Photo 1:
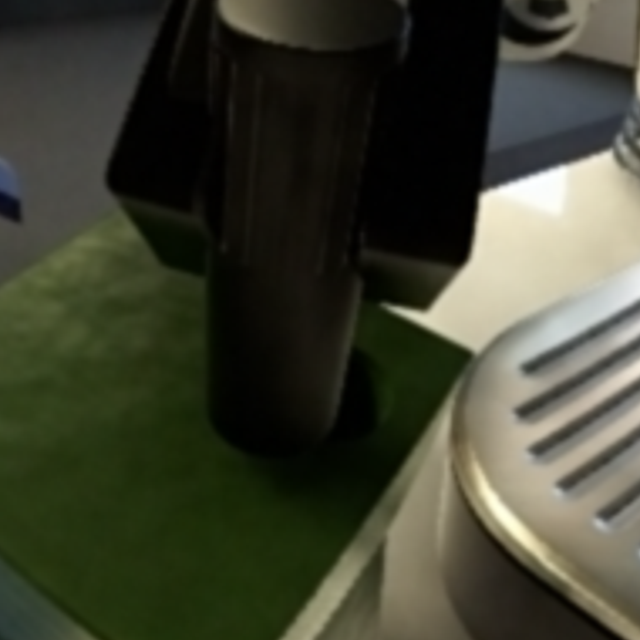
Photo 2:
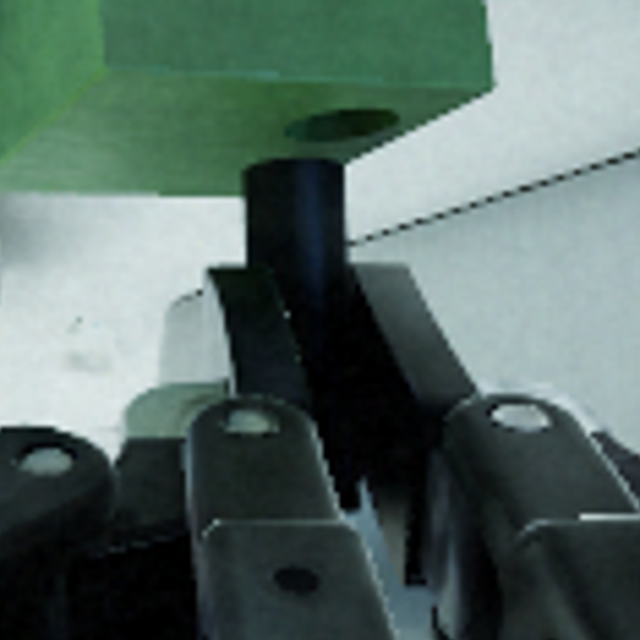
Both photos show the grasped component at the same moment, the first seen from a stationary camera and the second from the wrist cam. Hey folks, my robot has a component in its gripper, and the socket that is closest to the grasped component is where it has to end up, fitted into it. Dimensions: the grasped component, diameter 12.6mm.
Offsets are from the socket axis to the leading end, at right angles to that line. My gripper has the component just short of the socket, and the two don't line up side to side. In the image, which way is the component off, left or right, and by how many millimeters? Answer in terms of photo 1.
Left, 5.2 mm

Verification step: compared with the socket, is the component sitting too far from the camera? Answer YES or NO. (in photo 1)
NO

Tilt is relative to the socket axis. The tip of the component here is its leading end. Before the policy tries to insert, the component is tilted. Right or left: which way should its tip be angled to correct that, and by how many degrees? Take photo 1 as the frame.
Left, 3 degrees
